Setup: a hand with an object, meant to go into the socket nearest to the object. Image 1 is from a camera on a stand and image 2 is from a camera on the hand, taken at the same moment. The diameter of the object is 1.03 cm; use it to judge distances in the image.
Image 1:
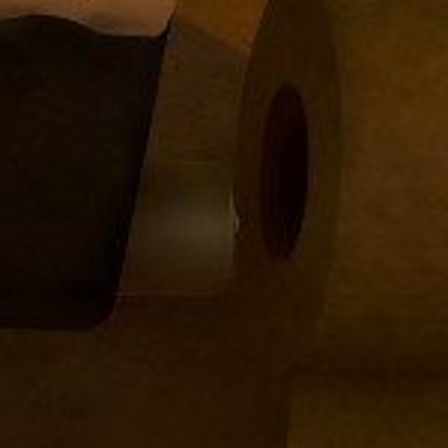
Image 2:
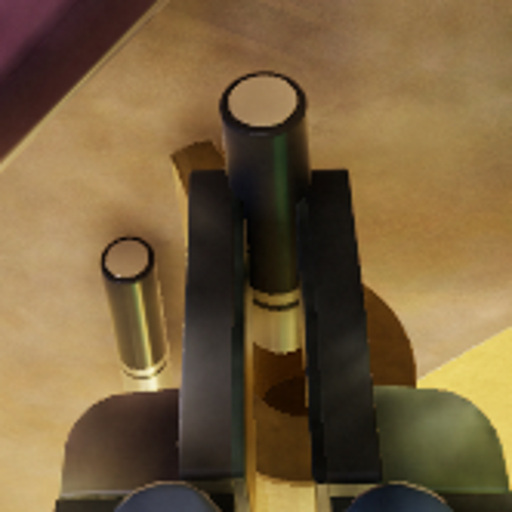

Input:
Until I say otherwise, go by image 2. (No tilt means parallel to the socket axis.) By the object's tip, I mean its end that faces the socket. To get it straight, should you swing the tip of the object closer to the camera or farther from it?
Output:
farther
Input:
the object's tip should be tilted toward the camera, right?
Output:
no
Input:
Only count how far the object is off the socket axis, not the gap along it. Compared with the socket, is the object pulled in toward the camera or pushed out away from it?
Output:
Pushed out
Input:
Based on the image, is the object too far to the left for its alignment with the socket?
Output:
Yes
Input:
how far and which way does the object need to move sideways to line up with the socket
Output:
2 mm right
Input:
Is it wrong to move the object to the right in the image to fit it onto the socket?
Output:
No
